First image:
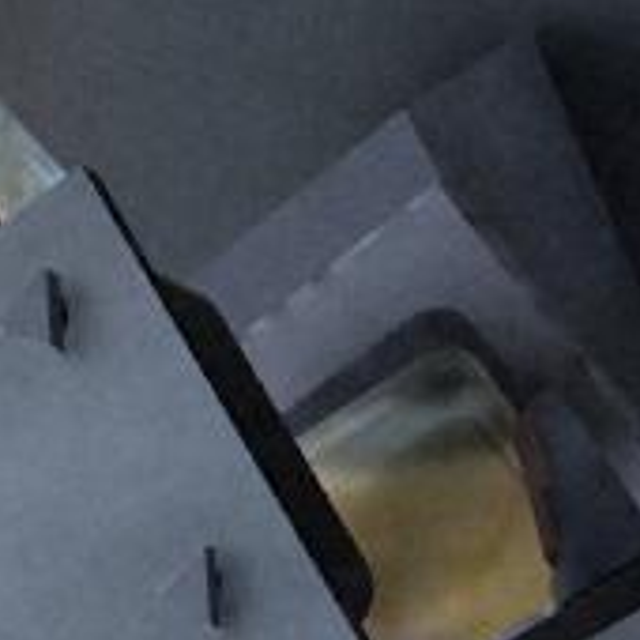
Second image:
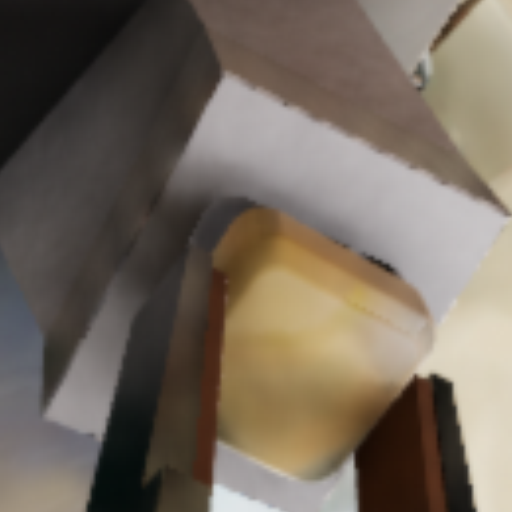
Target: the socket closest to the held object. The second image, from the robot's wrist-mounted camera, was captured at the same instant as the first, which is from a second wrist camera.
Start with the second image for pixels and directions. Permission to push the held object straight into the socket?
No. Swing the held object's tail end 2.4 deg right, pivoting on its leading end. Turn it 3.6 deg counterclockwise, as seen from its tail end. Shift the held object 2 mm left. Then push it straight in.

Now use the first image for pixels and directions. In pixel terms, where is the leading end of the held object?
[415, 502]

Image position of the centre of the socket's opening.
[412, 472]

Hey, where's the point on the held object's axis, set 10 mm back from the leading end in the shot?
[426, 542]

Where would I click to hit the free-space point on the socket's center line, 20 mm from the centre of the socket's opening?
[439, 559]

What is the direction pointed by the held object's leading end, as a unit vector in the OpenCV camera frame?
[-0.06, -0.51, 0.86]

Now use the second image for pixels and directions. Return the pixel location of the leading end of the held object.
[283, 333]

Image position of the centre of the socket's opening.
[265, 329]

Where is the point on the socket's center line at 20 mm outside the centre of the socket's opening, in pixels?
[284, 392]

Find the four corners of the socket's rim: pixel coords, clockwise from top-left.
[218, 184], [420, 279], [306, 458], [113, 378]

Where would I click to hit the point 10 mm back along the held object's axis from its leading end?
[291, 367]

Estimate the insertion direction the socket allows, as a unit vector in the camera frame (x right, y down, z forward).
[-0.09, -0.46, 0.89]

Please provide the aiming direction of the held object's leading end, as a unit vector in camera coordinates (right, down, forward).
[-0.06, -0.50, 0.87]

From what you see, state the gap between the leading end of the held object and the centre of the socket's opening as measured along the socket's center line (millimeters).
3

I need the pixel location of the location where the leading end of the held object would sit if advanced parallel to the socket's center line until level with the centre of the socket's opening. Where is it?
[280, 323]

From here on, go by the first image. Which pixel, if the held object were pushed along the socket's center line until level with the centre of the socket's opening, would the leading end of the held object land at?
[410, 488]
